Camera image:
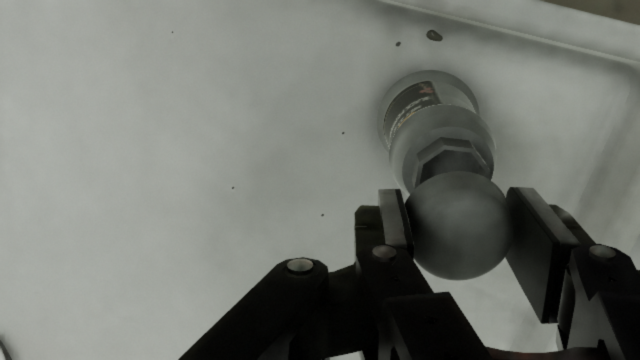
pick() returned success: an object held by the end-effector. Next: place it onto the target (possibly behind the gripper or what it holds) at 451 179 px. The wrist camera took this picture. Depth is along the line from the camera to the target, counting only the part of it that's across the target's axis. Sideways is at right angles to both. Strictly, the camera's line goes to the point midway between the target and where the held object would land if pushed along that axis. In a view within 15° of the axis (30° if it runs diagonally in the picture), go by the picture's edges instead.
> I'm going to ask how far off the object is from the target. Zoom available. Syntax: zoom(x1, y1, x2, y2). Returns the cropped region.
zoom(350, 100, 540, 290)
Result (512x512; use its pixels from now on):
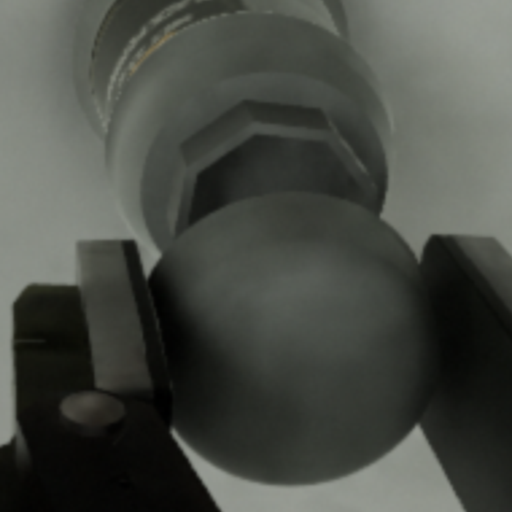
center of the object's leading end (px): x=281, y=324
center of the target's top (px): x=274, y=215
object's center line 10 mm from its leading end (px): x=299, y=371
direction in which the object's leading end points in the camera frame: [0.03, -0.42, 0.91]
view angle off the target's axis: 25°
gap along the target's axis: 25.7 mm
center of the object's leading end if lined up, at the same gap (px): x=312, y=309
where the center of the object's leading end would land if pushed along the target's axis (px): x=247, y=228
